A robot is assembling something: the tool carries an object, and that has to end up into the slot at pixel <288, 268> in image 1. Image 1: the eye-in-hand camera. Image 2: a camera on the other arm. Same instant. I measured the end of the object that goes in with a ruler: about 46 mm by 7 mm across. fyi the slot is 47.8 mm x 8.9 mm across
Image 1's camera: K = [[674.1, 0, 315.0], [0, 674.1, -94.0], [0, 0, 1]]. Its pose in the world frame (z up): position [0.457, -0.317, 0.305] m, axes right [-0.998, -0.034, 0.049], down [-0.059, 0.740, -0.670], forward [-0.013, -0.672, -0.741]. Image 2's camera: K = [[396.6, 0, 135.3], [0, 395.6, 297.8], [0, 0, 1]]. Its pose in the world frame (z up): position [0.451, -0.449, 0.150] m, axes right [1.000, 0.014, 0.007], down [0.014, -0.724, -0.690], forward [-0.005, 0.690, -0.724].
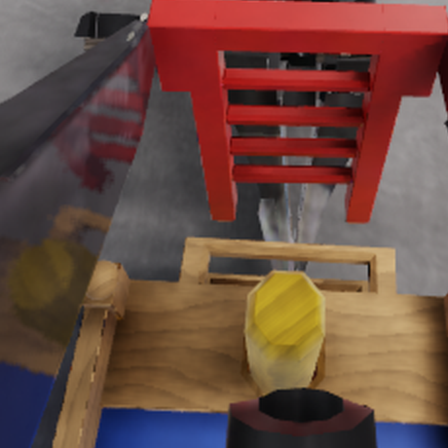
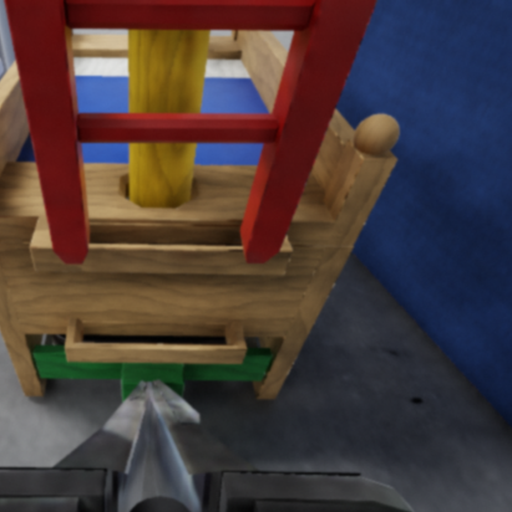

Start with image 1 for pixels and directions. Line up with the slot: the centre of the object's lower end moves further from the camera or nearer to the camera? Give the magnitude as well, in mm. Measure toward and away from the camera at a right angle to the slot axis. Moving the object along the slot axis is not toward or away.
Nearer, 13.7 mm
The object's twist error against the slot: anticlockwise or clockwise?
The twist error is anticlockwise.
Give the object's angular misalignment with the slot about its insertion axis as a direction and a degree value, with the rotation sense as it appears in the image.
anticlockwise 2 deg
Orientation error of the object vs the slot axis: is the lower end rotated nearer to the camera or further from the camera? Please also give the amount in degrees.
Nearer, 3°
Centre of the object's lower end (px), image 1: (290, 215)
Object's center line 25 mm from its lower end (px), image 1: (292, 180)
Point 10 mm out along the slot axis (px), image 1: (289, 258)
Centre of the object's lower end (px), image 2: (164, 258)
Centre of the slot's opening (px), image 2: (160, 230)
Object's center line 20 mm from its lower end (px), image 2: (172, 177)
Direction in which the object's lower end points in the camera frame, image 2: [-0.01, 0.65, 0.76]
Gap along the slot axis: 2.8 mm
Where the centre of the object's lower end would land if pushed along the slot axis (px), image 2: (163, 267)
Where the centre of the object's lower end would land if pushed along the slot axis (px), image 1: (290, 218)
